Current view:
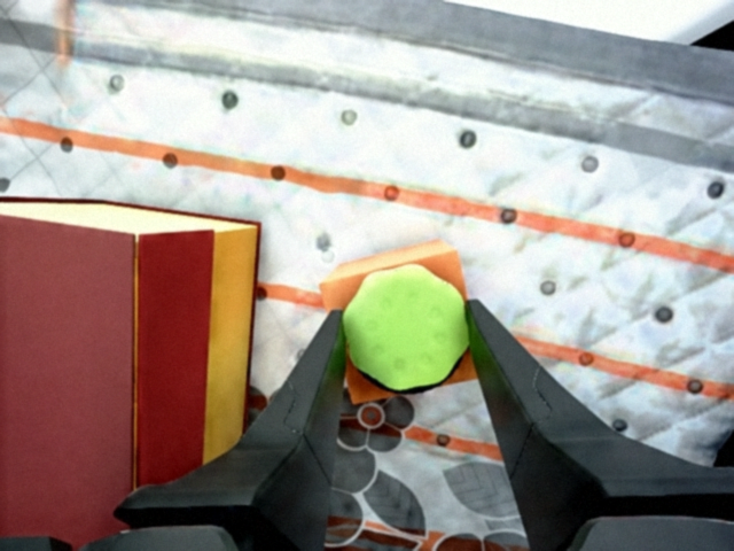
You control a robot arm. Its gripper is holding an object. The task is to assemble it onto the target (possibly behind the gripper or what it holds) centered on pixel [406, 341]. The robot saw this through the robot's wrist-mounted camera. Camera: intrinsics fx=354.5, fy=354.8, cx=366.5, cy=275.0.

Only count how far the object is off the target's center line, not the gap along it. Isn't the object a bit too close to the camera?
Yes
